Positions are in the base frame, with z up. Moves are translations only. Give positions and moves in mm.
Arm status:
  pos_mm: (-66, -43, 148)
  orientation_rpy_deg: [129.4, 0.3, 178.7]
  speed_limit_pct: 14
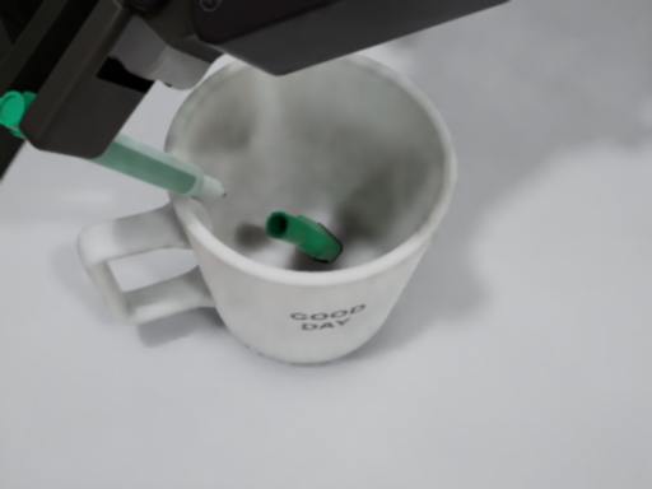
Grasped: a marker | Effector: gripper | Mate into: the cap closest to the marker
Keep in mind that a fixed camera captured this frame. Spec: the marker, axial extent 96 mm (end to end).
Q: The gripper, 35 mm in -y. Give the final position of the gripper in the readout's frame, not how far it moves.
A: (-66, -78, 148)
